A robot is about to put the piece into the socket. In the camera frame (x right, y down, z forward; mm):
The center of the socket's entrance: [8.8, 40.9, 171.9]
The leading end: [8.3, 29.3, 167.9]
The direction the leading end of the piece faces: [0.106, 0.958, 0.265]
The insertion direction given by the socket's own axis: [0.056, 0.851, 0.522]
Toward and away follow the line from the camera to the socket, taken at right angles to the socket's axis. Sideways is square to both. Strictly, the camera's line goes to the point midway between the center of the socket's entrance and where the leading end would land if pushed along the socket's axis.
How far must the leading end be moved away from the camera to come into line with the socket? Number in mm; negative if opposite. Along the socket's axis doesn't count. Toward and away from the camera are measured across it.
-2.7

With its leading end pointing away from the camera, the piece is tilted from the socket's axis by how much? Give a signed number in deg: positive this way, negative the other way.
-16

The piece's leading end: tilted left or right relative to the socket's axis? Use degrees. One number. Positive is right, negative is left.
3
